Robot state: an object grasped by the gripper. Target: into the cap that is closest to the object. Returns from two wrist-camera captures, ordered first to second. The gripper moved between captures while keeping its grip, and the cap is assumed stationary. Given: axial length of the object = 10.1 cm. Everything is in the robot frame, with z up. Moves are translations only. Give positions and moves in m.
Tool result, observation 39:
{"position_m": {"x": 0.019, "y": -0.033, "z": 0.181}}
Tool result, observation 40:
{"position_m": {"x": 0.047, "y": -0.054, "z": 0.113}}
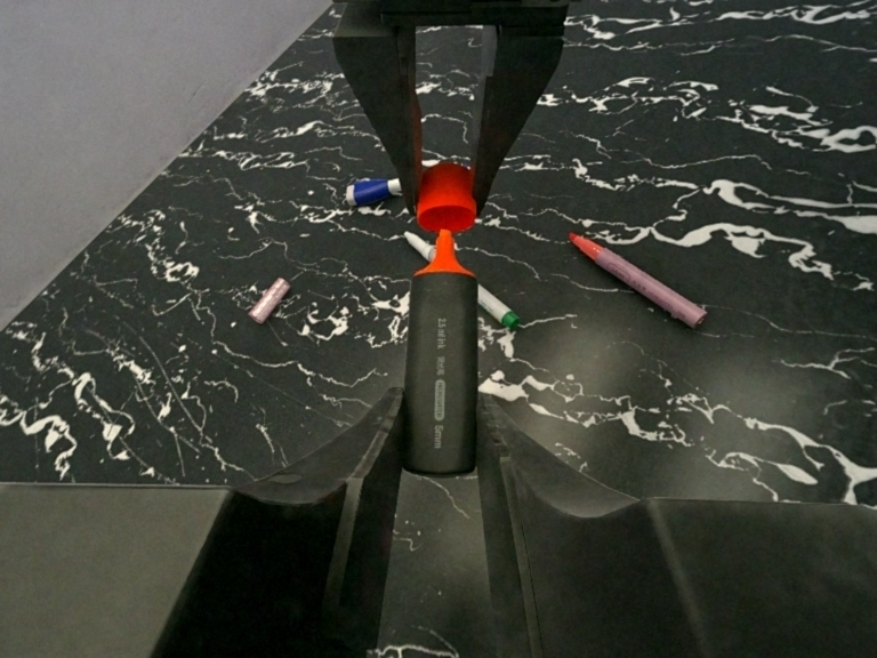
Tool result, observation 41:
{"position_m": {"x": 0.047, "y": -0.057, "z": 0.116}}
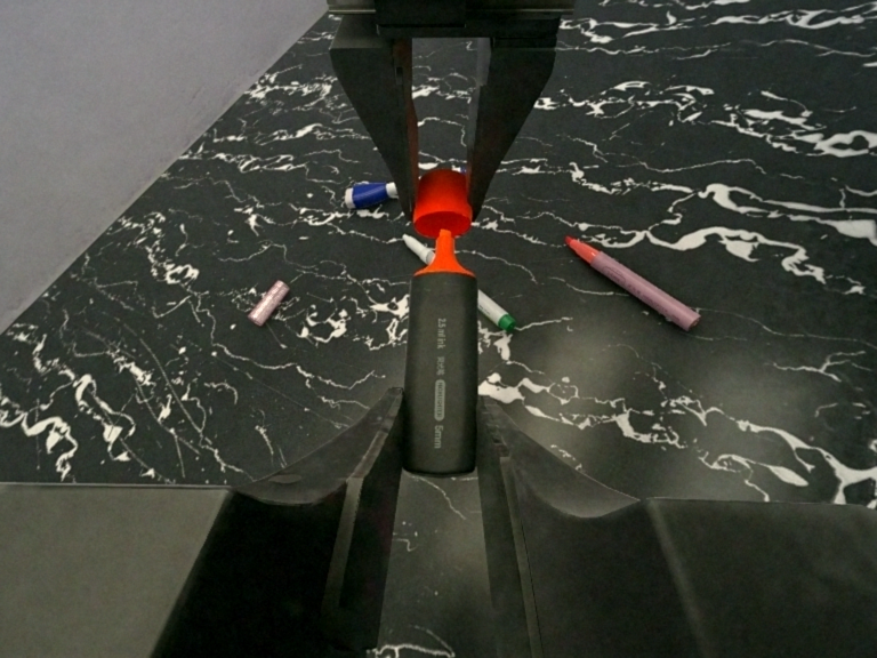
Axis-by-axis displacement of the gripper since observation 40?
{"x": 0.000, "y": -0.003, "z": 0.003}

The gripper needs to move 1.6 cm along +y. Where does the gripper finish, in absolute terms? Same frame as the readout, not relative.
{"x": 0.047, "y": -0.041, "z": 0.116}
